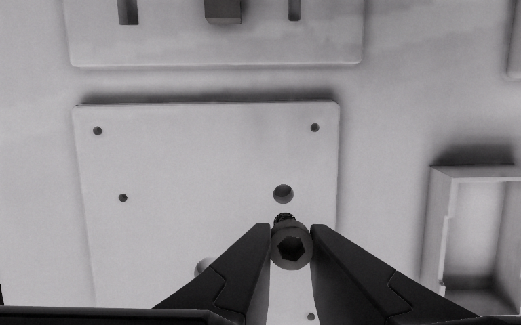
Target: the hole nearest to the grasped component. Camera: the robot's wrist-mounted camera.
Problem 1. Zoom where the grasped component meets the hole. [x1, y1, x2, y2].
[220, 140, 360, 280]
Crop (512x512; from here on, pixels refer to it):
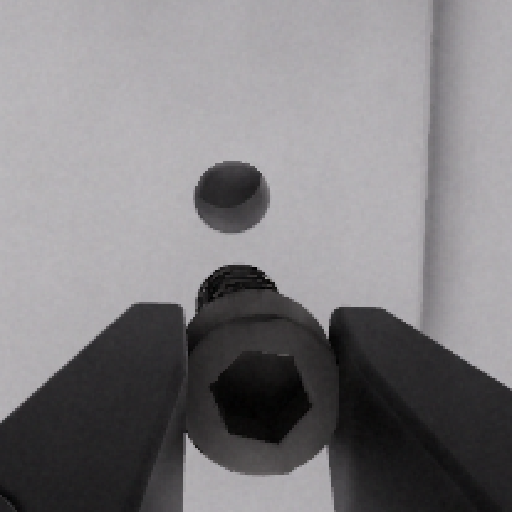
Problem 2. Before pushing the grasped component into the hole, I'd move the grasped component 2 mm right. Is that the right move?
No. Swing the grasped component's rear end 8.6° to the far side, pivoting on its leading end. Then make that move, and guide it straight in.
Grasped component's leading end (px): [237, 304]
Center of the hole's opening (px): [232, 197]
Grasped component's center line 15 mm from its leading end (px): [248, 347]
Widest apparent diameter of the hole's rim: 75 px
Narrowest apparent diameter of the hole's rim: 70 px
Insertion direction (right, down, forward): [-0.02, -0.23, 0.97]
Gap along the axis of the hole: 31 mm
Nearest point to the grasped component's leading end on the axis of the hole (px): [258, 295]
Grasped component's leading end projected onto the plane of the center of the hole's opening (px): [215, 204]
